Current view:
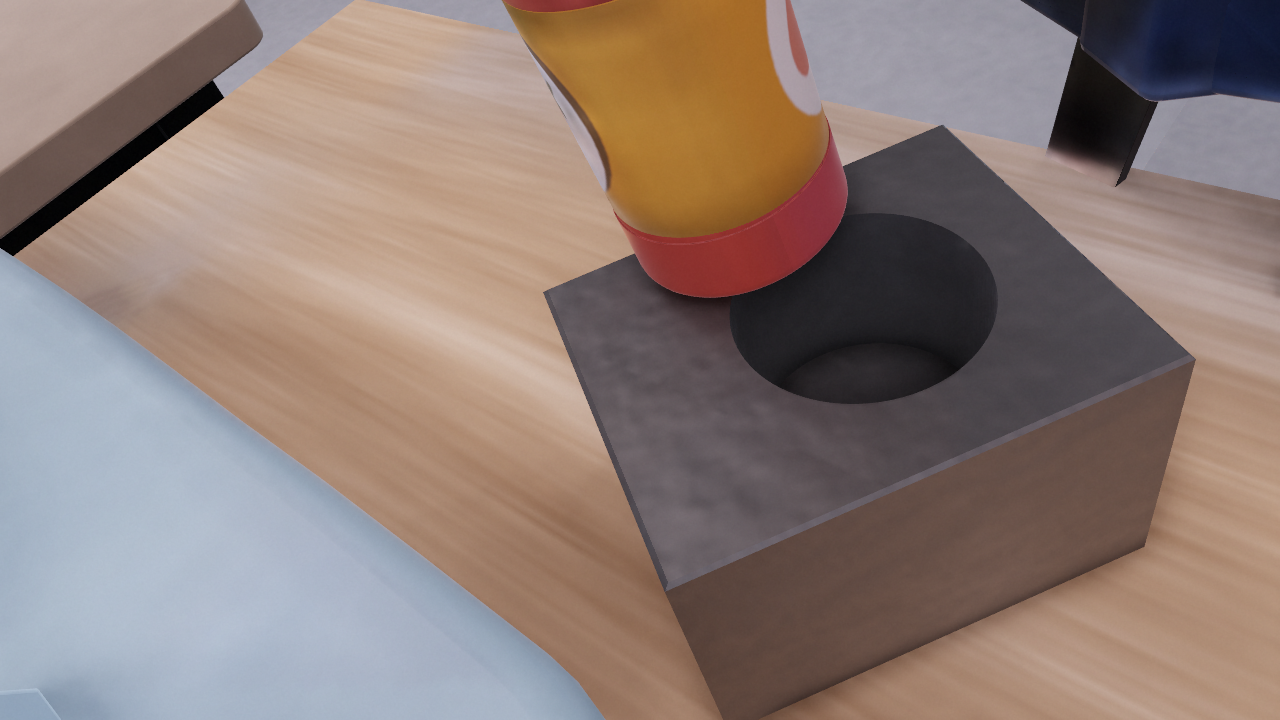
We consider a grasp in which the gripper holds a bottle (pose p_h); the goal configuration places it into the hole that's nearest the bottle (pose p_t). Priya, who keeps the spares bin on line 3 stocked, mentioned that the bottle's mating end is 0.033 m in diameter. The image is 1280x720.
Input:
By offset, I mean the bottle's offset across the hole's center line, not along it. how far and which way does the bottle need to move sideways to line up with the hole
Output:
14.7 mm right

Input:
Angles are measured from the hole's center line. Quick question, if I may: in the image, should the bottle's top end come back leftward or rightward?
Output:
It should come back 8° rightward.

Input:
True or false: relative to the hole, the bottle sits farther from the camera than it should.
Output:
True

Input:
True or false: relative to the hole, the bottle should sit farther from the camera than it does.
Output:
False

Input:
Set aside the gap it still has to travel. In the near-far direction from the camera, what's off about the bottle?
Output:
It's too far from the camera.
